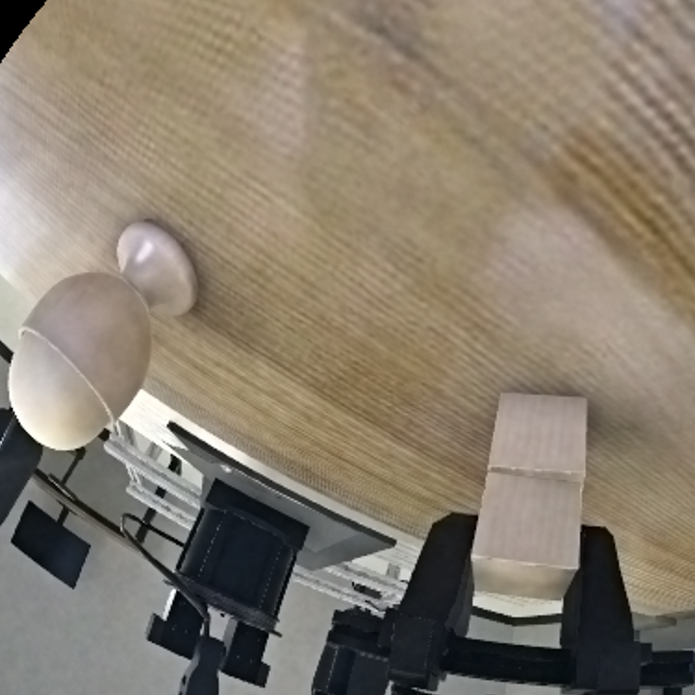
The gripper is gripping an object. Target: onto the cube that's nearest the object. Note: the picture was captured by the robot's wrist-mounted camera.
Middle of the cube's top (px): x=536, y=492
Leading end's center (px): x=530, y=500
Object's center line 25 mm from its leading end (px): x=522, y=569
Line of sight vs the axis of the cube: 63 deg
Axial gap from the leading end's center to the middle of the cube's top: 2 mm
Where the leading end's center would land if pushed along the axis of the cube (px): x=531, y=495
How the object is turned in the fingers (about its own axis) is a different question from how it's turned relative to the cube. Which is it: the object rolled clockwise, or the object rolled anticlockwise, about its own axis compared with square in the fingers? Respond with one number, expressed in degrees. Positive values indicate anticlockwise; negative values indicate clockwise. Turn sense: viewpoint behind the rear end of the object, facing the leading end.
-1
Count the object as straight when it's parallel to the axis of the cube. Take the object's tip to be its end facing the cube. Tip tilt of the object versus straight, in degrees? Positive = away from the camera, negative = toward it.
+5°
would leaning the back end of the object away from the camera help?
yes
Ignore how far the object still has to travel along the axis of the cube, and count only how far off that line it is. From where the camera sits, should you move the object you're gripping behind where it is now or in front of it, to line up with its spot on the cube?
In front
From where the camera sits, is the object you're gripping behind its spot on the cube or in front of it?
Behind
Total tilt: 5 deg
